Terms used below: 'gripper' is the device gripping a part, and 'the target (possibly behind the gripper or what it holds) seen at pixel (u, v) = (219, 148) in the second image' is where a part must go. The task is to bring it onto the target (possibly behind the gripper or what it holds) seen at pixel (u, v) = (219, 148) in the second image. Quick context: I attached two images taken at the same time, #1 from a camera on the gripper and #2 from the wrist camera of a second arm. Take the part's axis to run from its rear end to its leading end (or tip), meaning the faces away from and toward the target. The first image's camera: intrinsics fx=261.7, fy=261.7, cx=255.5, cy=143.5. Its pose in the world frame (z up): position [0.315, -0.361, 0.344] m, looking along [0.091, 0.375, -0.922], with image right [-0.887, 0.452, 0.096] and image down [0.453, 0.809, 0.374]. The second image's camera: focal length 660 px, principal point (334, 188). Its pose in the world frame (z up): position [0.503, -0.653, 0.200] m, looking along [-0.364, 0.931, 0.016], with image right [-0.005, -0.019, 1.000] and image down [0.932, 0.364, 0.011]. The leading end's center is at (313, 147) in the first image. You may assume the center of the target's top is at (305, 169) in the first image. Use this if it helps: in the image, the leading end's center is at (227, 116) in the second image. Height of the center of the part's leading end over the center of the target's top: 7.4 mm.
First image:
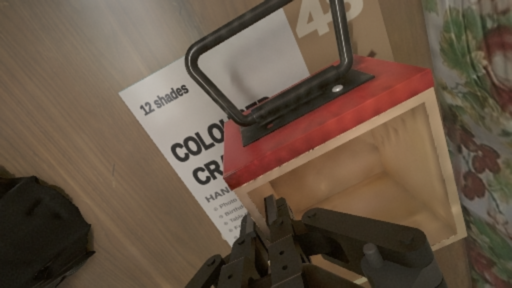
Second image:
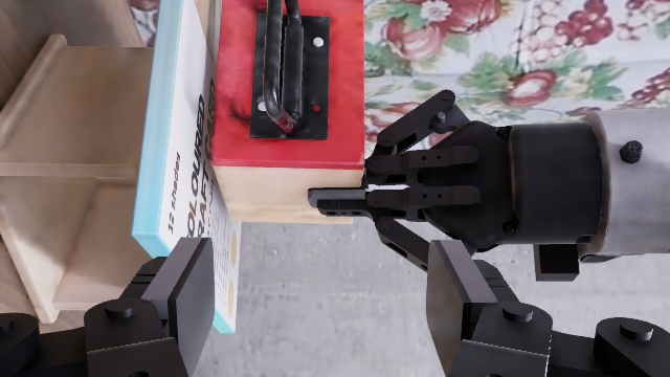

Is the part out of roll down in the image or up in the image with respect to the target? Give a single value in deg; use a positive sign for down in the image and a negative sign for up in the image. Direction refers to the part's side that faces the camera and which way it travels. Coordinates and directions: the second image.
1.2

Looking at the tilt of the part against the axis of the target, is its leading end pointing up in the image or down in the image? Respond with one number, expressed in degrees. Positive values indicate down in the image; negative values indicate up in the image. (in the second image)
-0.9

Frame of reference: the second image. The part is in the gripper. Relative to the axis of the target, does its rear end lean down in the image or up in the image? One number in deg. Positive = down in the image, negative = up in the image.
0.9

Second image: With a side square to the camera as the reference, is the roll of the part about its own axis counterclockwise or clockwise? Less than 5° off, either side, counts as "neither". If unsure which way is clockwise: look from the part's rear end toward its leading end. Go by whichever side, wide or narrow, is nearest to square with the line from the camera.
Clockwise

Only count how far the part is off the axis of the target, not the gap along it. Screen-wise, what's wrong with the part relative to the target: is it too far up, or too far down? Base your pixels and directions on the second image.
It's too far up on the screen.

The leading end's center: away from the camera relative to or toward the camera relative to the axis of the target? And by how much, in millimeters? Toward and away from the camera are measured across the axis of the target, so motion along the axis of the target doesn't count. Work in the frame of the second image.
Toward, 12.2 mm

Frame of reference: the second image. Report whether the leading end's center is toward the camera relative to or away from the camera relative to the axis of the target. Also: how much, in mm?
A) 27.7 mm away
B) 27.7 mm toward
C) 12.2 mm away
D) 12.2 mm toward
D
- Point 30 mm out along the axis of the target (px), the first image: (315, 185)
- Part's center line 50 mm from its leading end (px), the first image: (334, 175)
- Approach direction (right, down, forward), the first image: [-0.10, -0.37, 0.92]
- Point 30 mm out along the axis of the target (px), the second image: (262, 149)
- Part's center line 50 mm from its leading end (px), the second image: (300, 118)
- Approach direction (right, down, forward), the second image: [-1.00, -0.01, -0.02]
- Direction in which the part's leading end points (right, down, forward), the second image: [-1.00, -0.03, -0.04]
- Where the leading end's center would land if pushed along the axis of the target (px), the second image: (216, 116)
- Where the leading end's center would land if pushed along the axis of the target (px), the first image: (311, 144)

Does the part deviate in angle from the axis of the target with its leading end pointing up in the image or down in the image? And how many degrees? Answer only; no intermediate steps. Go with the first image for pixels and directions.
Up, 1.4°

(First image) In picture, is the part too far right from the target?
Yes

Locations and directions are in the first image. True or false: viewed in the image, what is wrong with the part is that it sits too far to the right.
True
